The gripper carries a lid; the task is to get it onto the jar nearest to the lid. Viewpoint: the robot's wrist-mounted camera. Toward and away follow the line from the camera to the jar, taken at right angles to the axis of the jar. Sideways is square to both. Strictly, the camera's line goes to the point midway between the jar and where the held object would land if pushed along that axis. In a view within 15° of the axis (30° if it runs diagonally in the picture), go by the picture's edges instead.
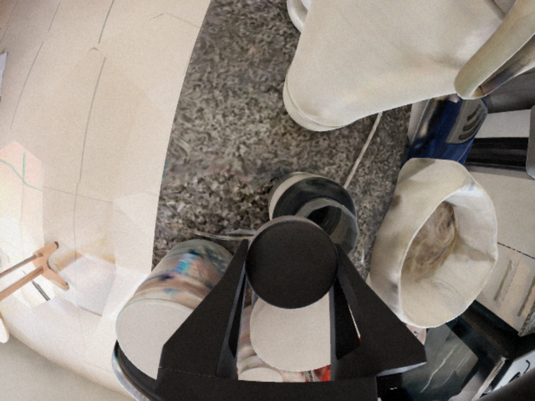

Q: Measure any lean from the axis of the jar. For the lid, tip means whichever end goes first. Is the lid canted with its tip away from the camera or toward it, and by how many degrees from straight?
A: Tip away from the camera, 6°

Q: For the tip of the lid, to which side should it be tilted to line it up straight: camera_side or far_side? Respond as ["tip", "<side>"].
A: ["tip", "camera_side"]

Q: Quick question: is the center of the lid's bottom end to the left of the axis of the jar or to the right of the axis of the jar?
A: Left

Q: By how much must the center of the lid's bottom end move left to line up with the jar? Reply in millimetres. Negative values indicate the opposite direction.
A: -25.3

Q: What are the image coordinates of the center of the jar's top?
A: [328, 236]

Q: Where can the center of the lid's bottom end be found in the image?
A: [289, 256]

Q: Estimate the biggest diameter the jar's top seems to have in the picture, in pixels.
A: 66

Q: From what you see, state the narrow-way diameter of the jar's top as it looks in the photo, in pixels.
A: 59

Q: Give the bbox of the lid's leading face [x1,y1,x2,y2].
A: [248, 215, 330, 294]

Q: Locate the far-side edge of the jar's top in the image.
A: [342, 261]

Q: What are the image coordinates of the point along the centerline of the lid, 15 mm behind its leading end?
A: [292, 265]

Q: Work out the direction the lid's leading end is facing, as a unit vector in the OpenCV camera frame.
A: [0.00, -0.07, 1.00]

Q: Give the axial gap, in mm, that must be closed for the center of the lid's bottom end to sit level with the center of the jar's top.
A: 11.9 mm

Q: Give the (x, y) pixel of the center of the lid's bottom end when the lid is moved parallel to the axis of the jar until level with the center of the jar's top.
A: [287, 249]
